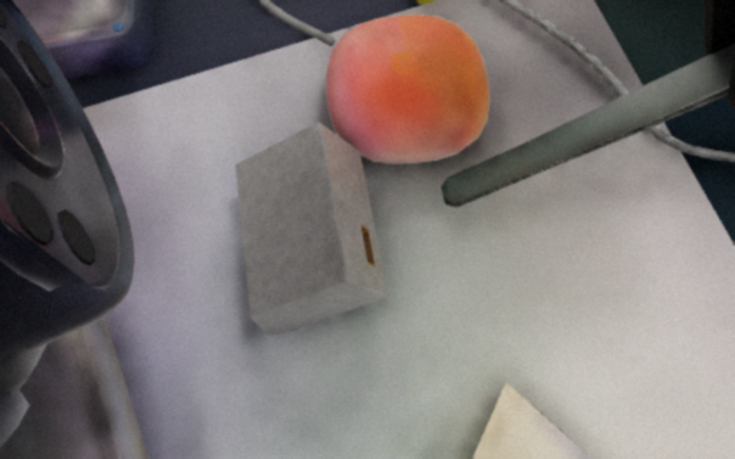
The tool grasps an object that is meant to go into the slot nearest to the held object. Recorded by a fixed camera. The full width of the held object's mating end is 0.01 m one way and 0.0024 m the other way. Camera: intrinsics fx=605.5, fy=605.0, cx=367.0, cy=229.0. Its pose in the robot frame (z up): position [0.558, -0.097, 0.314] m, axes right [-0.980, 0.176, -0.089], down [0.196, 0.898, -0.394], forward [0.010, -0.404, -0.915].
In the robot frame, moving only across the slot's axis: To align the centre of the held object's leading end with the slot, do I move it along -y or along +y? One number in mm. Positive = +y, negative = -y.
5.2

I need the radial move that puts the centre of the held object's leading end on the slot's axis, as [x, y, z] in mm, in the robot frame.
[-0.4, 5.2, -0.9]

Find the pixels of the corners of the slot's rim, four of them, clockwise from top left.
(361, 226), (367, 230), (374, 264), (367, 261)

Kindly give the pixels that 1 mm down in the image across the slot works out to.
3.3

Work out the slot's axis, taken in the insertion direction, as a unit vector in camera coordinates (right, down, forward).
[-0.84, 0.35, 0.41]

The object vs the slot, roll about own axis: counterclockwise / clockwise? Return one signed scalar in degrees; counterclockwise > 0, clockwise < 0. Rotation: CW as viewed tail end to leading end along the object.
-7

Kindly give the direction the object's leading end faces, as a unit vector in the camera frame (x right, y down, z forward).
[-0.84, 0.37, 0.39]

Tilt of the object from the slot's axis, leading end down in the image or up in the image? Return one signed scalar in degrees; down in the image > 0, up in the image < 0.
1

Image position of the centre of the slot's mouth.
(367, 245)

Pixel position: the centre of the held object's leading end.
(444, 195)

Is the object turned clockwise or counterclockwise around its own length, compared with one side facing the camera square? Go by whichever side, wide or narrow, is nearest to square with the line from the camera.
Clockwise

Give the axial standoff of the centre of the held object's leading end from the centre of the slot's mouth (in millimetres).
27.7 mm

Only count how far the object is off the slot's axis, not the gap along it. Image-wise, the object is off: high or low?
High

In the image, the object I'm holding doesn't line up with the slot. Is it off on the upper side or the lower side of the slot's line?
upper

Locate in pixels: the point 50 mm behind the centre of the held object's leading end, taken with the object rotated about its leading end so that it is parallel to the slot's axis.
(620, 122)

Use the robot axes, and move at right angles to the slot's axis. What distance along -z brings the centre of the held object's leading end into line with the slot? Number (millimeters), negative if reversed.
0.9

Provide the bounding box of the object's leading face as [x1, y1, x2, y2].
[440, 183, 448, 208]

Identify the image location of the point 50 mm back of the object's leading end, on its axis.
(618, 118)

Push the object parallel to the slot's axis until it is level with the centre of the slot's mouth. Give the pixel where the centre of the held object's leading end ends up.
(363, 229)

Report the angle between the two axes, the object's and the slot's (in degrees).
2°
